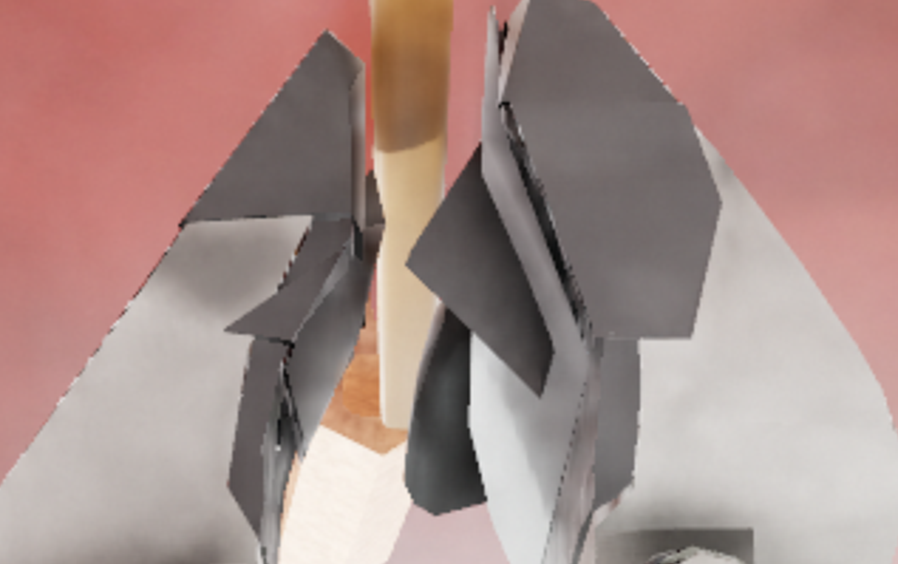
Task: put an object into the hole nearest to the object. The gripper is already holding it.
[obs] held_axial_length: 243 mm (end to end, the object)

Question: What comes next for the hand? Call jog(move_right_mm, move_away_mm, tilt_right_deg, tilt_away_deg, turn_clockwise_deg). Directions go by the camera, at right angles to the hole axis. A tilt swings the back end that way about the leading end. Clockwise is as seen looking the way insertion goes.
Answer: jog(-4.5, 2.6, 6, 8, 0)

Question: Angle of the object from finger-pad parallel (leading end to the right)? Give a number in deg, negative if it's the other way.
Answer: 0
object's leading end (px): (407, 405)
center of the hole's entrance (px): (375, 385)
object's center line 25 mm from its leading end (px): (408, 329)
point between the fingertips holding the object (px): (412, 70)
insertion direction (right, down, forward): [-0.19, 0.58, 0.79]
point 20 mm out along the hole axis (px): (399, 310)
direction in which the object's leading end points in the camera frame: [-0.04, 0.51, 0.86]
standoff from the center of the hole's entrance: 3 mm
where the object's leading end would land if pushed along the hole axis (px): (403, 415)
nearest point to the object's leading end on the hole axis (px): (379, 374)
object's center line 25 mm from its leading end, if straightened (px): (441, 309)
